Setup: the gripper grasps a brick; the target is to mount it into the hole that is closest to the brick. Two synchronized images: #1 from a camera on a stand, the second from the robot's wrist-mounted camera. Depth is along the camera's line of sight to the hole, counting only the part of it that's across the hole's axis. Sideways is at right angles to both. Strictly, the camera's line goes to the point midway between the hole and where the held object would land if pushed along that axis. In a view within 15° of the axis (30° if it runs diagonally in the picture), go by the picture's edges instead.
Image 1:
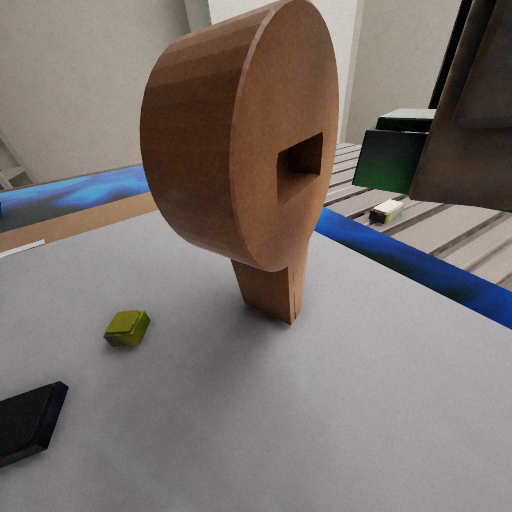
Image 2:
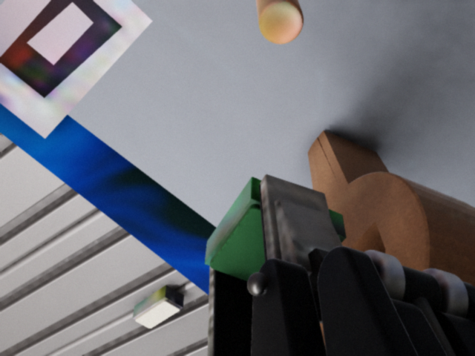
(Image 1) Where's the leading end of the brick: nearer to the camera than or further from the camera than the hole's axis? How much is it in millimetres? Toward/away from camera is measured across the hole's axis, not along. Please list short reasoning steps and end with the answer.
Image 1: leading end at (375, 141), hole at (303, 166)
Image 2: leading end at (316, 258), hole at (350, 269)
Let g be the gap along the axis, d the offset away from image 1's camera, and s the offset downward in image 1
s ≈ -6.9 mm
In image 1 it looks 15.8 mm out along the axis: 0.93 g + 0.38 d + 0.02 s = 15.8
In image 2 it looks 0.0 mm across the axis (down is positive): 0.57 d - 0.82 s = 0.0
Solving: g = 21.2 mm, d = -9.9 mm
=> Nearer, 9.9 mm
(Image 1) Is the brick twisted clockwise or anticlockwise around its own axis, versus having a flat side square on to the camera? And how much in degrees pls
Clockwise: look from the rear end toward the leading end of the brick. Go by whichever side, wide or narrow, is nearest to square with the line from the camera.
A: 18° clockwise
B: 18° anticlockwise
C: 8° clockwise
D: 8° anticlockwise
D
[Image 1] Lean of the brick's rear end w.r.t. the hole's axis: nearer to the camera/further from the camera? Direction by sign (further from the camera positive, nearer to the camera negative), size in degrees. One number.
0
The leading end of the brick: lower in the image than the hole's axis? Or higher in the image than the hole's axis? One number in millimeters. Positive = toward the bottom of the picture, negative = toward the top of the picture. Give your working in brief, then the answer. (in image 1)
Leading end at (375, 141), hole at (303, 166)
Gap along the axis ≈ 21.3 mm
Pushed straight in, it lands at (292, 141)
Its miss has a component of 25.0 px toward the top of the picture
Scale that way ≈ 3.6 px/mm
Offset = 25.0 / 3.6 = 6.9 mm
=> -6.9
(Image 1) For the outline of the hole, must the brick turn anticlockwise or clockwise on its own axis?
Anticlockwise
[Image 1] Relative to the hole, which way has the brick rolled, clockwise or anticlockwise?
Clockwise
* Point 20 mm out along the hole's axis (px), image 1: (368, 170)
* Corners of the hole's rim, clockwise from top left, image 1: (275, 153), (323, 130), (320, 174), (277, 209)
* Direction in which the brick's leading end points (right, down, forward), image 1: [-0.83, -0.33, 0.46]
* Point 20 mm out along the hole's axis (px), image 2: (302, 254)
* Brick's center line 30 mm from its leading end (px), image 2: (232, 226)
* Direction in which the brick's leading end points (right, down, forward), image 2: [0.89, 0.37, 0.26]
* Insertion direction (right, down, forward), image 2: [0.90, 0.32, 0.30]
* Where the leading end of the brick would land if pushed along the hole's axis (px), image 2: (370, 275)
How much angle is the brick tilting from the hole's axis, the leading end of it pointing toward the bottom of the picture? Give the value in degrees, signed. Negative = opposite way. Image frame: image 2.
3
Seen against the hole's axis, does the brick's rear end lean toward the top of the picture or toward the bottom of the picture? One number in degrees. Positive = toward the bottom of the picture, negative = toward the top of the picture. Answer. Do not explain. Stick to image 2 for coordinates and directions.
-3
